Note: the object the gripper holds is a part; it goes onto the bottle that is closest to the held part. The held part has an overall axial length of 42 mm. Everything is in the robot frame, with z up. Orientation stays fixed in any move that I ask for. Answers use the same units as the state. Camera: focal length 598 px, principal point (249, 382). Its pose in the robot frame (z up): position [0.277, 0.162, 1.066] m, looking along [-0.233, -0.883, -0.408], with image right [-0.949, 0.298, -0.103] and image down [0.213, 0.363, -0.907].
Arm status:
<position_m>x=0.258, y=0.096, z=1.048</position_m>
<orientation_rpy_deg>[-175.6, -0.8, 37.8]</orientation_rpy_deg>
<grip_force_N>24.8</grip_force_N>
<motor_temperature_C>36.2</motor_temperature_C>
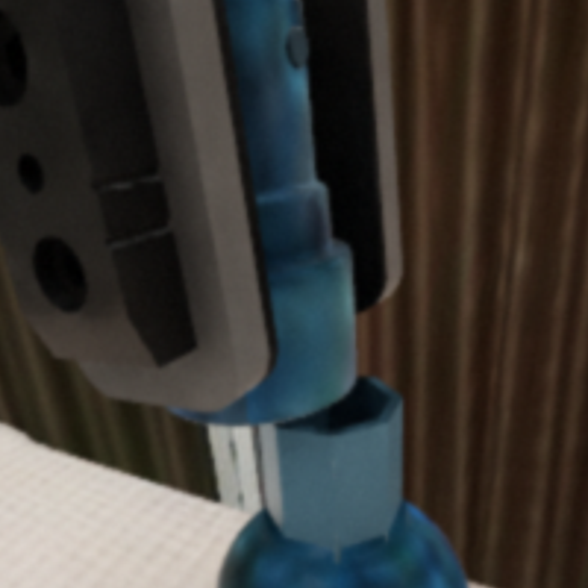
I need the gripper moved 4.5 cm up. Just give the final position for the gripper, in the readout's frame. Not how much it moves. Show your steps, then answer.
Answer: Now at x=0.258, y=0.096, z=1.048
Move by x=0.000, y=0.000, z=0.045
x: 0.258 + 0.000 = 0.258
y: 0.096 + 0.000 = 0.096
z: 1.048 + 0.045 = 1.093
Answer: x=0.258, y=0.096, z=1.093
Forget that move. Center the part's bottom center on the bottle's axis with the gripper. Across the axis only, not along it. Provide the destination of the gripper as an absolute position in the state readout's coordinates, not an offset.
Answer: x=0.249, y=0.097, z=1.048
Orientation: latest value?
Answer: [-175.6, -0.8, 37.8]
